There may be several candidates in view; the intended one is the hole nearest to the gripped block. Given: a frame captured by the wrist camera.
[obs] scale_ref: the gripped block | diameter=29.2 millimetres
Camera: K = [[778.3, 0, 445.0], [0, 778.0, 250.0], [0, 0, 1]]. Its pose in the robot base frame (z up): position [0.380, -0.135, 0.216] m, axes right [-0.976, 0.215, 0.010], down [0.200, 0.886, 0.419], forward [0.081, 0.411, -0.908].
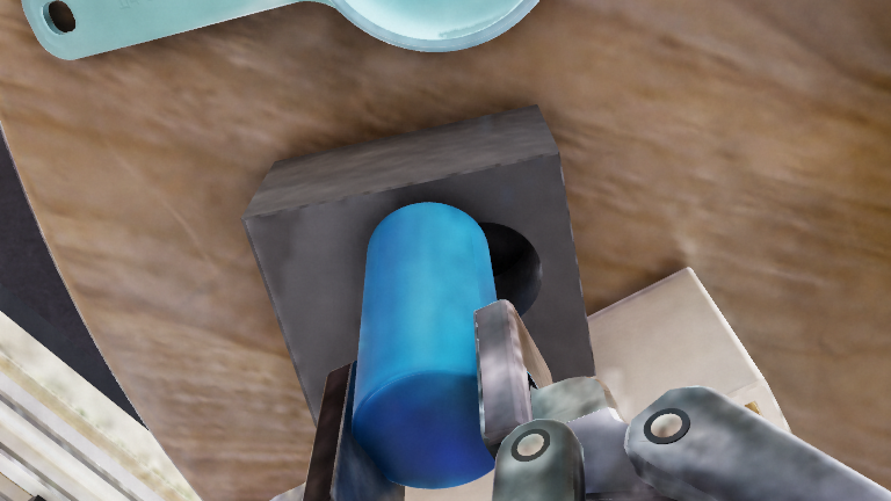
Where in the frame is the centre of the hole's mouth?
(481, 277)
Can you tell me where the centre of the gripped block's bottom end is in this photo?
(428, 254)
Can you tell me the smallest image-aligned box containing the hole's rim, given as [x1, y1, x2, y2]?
[421, 222, 541, 329]
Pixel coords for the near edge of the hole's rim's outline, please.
(479, 222)
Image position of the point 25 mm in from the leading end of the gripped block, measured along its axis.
(430, 316)
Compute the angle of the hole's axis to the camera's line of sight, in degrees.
27
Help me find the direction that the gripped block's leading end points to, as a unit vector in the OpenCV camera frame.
[-0.04, -0.52, 0.85]
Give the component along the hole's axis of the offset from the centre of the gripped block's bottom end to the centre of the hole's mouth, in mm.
2.1
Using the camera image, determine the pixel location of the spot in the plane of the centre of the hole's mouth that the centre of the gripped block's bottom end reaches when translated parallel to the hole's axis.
(428, 251)
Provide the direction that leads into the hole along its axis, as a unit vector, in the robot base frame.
[0.00, 0.00, -1.00]
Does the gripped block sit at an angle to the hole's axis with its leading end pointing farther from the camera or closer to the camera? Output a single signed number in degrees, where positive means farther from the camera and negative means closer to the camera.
-7
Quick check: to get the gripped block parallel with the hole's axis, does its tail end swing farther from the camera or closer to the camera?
Closer
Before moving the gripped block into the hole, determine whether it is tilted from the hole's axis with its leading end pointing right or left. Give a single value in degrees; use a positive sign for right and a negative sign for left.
-1
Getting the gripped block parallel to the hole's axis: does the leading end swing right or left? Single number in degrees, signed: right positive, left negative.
1
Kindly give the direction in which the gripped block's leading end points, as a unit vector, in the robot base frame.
[0.00, -0.12, -0.99]
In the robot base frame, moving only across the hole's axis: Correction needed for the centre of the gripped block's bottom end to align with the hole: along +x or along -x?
-x
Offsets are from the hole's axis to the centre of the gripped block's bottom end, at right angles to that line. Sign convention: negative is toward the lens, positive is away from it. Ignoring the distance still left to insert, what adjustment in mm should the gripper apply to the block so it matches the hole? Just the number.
8.0
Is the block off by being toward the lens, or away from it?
Toward the lens, 8.0 mm.
